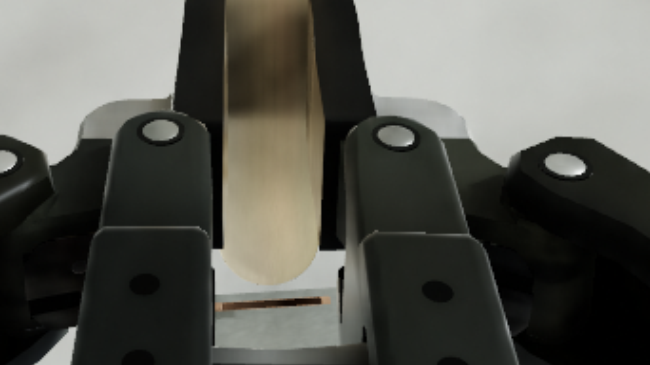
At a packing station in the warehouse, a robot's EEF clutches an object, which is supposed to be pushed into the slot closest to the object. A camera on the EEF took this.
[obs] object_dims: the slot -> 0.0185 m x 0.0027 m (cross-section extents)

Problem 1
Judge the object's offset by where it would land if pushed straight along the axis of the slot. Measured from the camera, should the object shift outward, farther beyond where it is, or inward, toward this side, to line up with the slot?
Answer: Outward

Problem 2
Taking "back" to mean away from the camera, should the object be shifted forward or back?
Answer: back

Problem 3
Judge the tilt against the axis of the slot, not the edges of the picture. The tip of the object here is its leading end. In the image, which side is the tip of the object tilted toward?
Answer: Left

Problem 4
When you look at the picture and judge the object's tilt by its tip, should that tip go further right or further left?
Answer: The tip should go further right.
